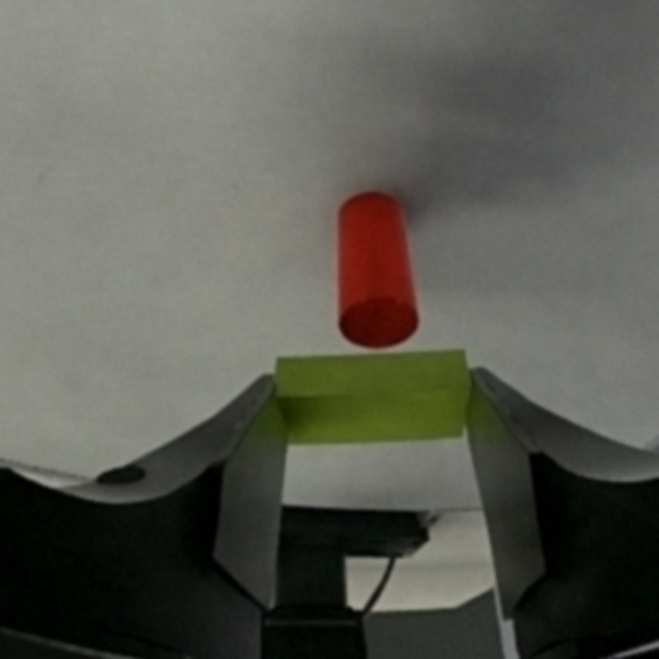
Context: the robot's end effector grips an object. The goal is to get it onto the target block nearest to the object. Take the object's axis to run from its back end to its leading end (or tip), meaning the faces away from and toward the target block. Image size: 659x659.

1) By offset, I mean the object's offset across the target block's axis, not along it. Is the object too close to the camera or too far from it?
Too far
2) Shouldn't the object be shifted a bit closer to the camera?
Yes
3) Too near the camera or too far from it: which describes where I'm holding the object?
Too far from it.
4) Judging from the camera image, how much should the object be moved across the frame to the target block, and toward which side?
3.1 mm toward the right
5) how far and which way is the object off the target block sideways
3.1 mm left
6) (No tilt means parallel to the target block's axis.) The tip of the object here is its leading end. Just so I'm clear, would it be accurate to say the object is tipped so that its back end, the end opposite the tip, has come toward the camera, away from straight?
Yes
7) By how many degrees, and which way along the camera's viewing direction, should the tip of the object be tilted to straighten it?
2° toward the camera
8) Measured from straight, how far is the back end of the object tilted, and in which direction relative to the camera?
2°, toward the camera
